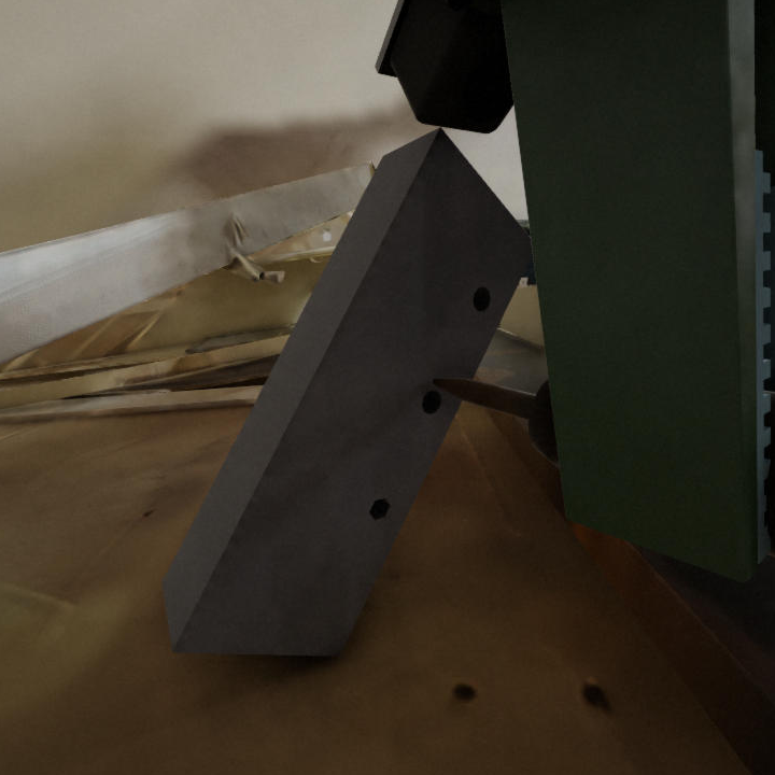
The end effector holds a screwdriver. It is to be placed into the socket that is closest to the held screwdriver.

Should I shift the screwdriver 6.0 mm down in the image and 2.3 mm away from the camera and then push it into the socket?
Yes. It's already straight, so go ahead.
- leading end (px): [435, 381]
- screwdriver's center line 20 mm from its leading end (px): [485, 395]
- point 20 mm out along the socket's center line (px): [480, 419]
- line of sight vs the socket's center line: 41°
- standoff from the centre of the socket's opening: 1.2 mm
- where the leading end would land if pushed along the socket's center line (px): [432, 381]
